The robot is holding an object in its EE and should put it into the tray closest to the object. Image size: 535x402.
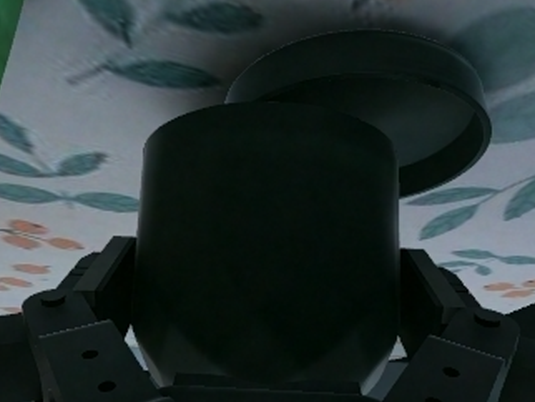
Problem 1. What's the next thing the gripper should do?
Shift the object 25.2 mm to the right and 7.4 mm further from the camera. Then push it straight in.
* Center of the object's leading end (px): (269, 169)
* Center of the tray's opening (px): (349, 154)
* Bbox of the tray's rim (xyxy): [226, 78, 484, 203]
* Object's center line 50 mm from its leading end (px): (263, 334)
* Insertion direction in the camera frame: [0.04, -0.92, 0.39]
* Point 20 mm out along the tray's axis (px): (351, 211)
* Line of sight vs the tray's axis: 61°
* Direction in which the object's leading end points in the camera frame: [0.05, -0.93, 0.36]
